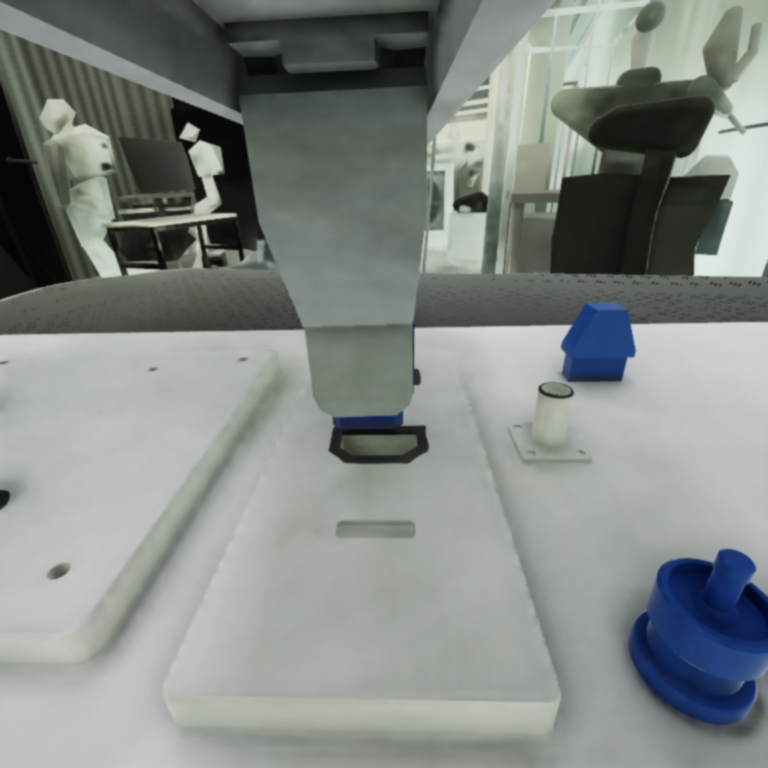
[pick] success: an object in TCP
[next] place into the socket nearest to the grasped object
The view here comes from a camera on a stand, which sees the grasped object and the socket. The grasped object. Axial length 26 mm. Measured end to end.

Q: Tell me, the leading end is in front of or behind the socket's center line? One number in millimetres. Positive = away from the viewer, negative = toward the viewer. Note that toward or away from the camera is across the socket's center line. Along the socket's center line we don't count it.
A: 3.4
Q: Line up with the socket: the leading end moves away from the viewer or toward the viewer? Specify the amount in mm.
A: Toward, 3.4 mm
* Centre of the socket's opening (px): (378,443)
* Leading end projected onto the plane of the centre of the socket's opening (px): (369,435)
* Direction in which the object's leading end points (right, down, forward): [0.02, 0.90, 0.44]
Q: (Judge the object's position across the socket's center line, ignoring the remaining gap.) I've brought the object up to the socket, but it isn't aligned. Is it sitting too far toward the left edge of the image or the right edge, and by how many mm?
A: The left edge, 2.1 mm
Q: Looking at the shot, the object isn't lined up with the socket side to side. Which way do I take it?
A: Right
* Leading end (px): (368,420)
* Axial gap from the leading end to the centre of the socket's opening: 4.4 mm
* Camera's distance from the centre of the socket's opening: 9.9 cm
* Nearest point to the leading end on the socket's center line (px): (377,427)
